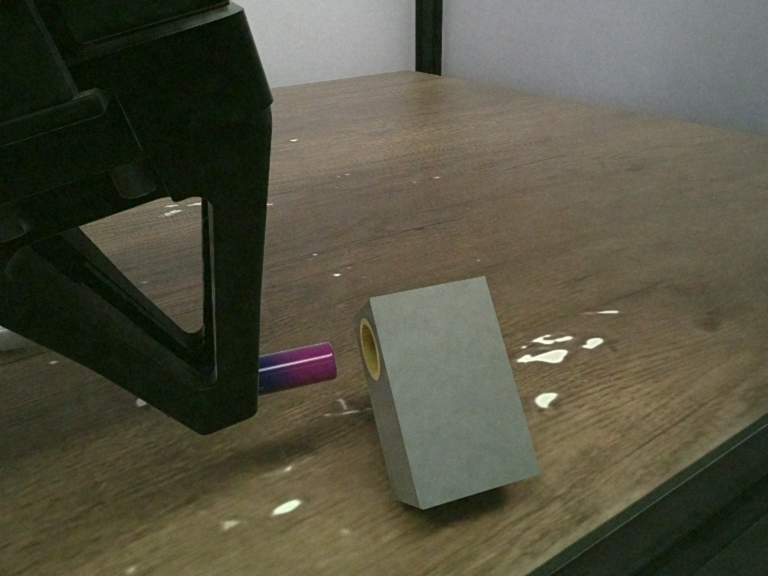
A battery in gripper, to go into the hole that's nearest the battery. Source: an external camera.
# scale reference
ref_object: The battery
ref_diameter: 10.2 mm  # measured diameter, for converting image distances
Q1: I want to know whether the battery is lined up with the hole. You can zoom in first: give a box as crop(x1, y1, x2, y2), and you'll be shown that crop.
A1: crop(260, 300, 420, 460)
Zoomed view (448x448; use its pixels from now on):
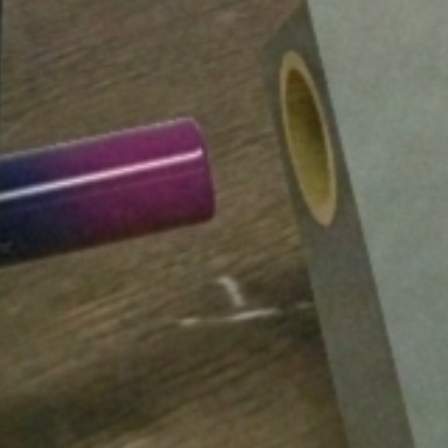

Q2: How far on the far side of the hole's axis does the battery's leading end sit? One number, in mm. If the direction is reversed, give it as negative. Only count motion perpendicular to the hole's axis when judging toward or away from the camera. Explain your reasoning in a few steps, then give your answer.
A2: Leading end at (205, 168), hole at (306, 137)
Gap along the axis ≈ 9.7 mm
Pushed straight in, it lands at (302, 147)
Its miss has a component of 6.4 px to the far side
Scale that way ≈ 2.43 px/mm
Offset = 6.4 / 2.43 = 2.6 mm
Final answer: 2.6

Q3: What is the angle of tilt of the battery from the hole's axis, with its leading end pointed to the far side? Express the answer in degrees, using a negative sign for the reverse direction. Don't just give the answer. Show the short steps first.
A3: If it were straight, the battery would be seen about 80° from end-on
It's seen about 81° from end-on
Its rear end leans 81 - 80 = 1° to the far side, so its leading end points to the near side
Final answer: -1
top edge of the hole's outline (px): (292, 68)
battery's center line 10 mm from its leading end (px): (102, 191)
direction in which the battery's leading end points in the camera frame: [0.95, -0.18, 0.25]
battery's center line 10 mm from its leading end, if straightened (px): (102, 190)
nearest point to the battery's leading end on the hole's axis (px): (209, 159)
